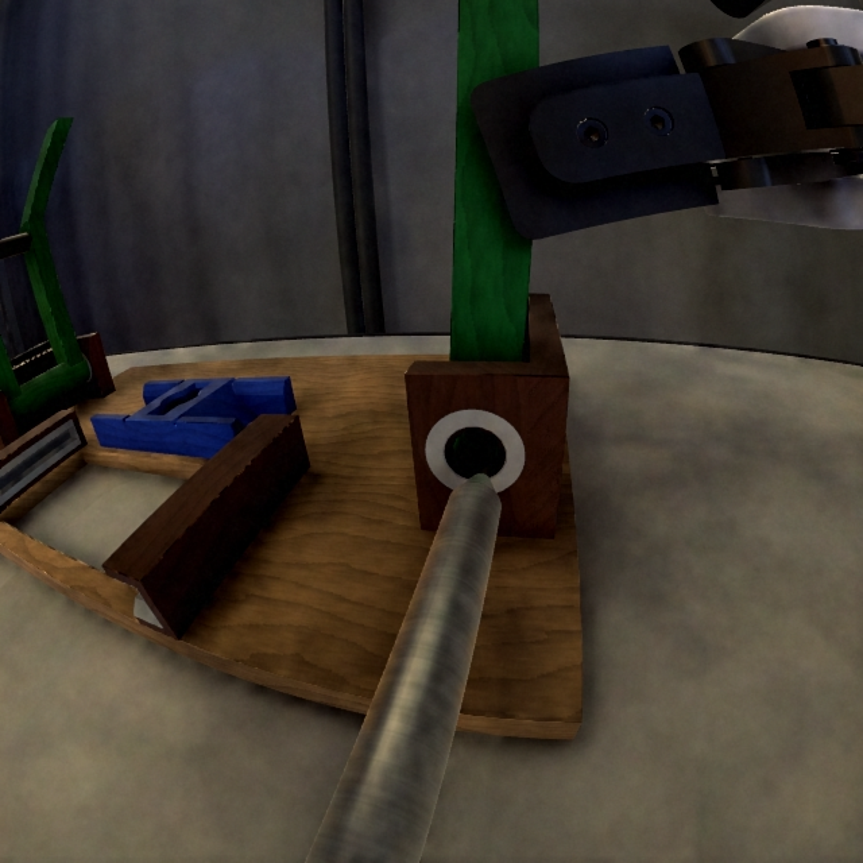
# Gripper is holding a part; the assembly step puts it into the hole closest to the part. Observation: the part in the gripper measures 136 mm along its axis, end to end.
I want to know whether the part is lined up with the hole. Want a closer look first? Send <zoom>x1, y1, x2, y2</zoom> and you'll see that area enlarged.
<zoom>290, 330, 580, 620</zoom>
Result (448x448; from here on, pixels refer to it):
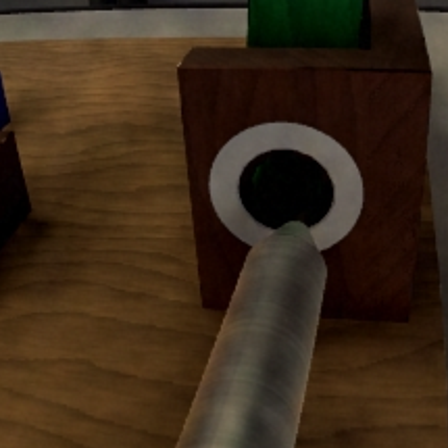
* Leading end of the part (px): (295, 233)
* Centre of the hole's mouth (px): (285, 191)
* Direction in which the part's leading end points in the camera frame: [0.23, -0.42, 0.88]
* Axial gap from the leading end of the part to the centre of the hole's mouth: 11 mm
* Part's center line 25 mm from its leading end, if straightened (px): (263, 390)
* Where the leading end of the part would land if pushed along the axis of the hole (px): (304, 183)
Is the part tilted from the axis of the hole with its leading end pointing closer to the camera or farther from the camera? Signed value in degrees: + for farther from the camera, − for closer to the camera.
3.3
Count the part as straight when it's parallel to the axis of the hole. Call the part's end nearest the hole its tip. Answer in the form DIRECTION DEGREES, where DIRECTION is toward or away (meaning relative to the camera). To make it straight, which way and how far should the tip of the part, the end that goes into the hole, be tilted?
toward 3.3
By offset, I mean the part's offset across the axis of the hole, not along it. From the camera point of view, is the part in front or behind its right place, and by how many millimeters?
In front, 2 mm
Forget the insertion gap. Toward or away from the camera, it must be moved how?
Away from the camera
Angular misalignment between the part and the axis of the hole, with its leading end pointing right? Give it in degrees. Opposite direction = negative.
2.1
